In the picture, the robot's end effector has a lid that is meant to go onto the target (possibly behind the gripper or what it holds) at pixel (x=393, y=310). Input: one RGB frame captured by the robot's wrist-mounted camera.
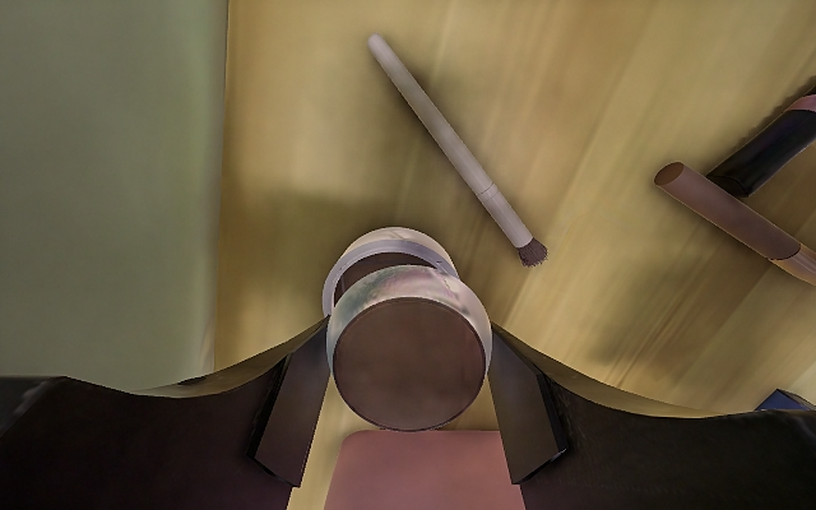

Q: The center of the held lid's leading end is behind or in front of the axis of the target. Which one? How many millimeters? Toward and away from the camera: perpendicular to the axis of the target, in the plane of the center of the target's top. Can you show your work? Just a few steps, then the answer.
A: Leading end at (409, 344), target at (393, 310)
Gap along the axis ≈ 20.3 mm
Pushed straight on, it lands at (409, 319)
Its miss has a component of 7.8 px away from the viewer
Scale that way ≈ 1.64 px/mm
Offset = 7.8 / 1.64 = 4.8 mm
Answer: 4.8 mm behind
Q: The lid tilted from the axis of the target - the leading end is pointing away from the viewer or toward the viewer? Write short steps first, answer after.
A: If it were straight, the lid would be seen about 39° from end-on
It's seen about 32° from end-on
Its back end leans 39 - 32 = 7° toward the viewer, so its leading end points away from the viewer
Answer: away
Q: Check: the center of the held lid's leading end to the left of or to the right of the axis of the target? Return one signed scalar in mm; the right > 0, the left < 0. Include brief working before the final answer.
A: Leading end at (409, 344), target at (393, 310)
Gap along the axis ≈ 20.3 mm
Pushed straight on, it lands at (409, 319)
Its miss has a component of 16.5 px to the right
Scale that way ≈ 1.91 px/mm
Offset = 16.5 / 1.91 = 8.6 mm
Answer: 8.6
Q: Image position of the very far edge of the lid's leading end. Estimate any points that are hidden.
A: (404, 413)
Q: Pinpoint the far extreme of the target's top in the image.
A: (390, 363)
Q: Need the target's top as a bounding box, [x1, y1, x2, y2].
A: [327, 248, 458, 362]
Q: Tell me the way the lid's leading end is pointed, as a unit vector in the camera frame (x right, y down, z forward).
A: [0.00, -0.23, 0.97]
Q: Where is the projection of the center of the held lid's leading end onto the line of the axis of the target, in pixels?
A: (390, 334)
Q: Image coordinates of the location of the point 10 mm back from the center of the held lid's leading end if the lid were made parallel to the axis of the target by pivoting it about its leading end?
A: (408, 360)
